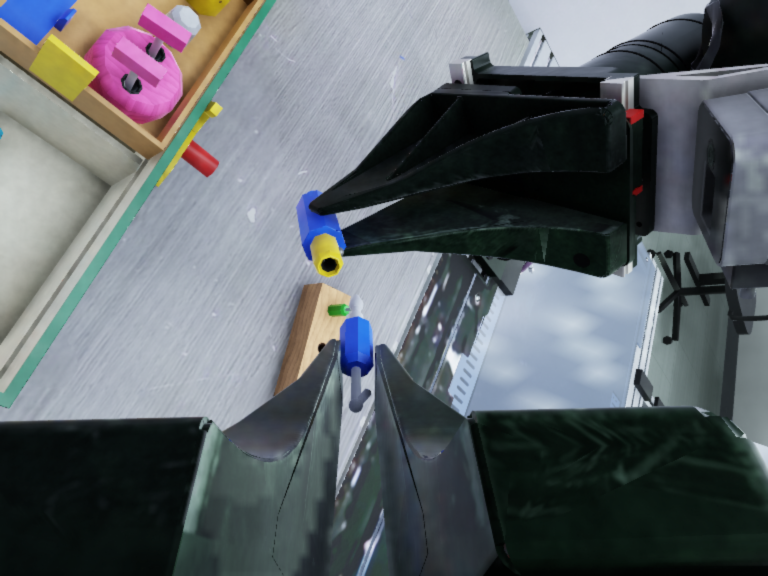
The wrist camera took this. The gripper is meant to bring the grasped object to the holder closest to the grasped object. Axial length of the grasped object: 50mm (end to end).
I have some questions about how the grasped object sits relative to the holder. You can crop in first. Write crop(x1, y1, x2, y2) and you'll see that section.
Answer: crop(250, 170, 450, 370)
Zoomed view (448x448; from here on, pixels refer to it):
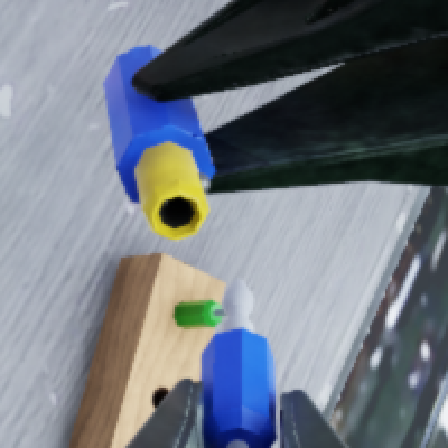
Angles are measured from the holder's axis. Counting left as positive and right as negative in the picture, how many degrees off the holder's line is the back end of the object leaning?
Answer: 8°
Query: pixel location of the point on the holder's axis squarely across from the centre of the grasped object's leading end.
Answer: (198, 327)
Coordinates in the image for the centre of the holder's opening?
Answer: (177, 216)
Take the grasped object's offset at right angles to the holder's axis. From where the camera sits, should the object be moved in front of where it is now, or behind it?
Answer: behind
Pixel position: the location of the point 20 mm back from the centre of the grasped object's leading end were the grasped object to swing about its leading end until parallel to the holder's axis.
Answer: (258, 365)
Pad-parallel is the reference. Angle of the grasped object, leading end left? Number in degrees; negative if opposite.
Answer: 0
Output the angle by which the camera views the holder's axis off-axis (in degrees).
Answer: 30
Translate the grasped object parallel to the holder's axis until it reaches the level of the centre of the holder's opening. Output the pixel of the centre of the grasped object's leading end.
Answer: (211, 176)
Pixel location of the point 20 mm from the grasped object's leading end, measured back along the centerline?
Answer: (237, 369)
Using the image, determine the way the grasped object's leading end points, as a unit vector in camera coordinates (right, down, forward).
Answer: [-0.04, -0.56, 0.83]
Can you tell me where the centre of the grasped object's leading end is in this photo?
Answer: (238, 282)
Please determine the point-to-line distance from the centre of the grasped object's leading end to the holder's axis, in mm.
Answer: 9.4
